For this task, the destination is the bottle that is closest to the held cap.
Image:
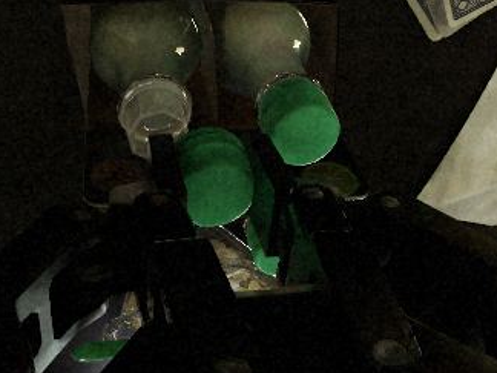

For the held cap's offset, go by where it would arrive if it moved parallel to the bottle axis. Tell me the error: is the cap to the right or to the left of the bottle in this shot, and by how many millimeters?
To the right, 13 millimeters
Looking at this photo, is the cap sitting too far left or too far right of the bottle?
It's sitting too far right.
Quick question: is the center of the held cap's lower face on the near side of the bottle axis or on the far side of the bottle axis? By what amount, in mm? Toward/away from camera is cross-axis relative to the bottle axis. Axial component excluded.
5 mm to the far side
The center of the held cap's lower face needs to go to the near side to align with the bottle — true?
yes
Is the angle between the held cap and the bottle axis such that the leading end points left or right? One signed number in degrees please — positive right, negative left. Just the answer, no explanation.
0
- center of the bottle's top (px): [158, 136]
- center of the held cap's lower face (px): [205, 159]
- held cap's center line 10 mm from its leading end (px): [210, 179]
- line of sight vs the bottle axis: 35 deg
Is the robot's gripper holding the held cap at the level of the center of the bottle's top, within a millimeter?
no
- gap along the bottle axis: 10 mm
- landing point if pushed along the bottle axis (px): [201, 141]
